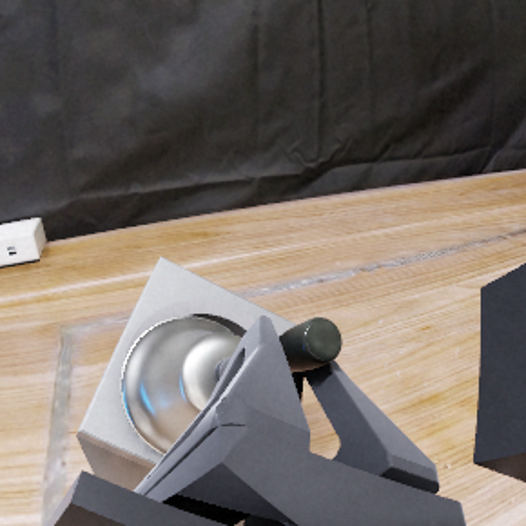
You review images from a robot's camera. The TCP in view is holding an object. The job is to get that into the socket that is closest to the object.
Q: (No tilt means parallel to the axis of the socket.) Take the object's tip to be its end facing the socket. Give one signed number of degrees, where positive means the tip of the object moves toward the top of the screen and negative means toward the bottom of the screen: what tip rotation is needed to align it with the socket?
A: -5
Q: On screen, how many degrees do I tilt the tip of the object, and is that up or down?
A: 5°, down
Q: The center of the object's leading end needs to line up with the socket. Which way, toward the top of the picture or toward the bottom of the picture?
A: up
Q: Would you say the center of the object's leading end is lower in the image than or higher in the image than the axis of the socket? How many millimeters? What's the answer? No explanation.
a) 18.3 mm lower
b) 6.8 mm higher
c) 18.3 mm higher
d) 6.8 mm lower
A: d
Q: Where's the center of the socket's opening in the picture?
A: (209, 380)
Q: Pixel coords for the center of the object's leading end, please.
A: (193, 388)
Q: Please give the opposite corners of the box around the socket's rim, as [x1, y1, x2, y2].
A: [139, 313, 274, 451]
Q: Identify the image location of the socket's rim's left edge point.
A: (139, 371)
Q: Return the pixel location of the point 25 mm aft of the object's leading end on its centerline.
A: (208, 382)
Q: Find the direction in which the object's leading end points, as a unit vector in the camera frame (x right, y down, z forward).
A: [-0.40, 0.38, 0.84]
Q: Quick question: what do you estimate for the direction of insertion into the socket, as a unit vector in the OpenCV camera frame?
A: [-0.40, 0.45, 0.80]
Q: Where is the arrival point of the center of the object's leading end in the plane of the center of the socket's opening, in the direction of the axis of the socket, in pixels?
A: (189, 390)
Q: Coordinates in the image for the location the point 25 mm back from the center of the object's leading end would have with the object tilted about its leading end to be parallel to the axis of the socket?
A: (208, 378)
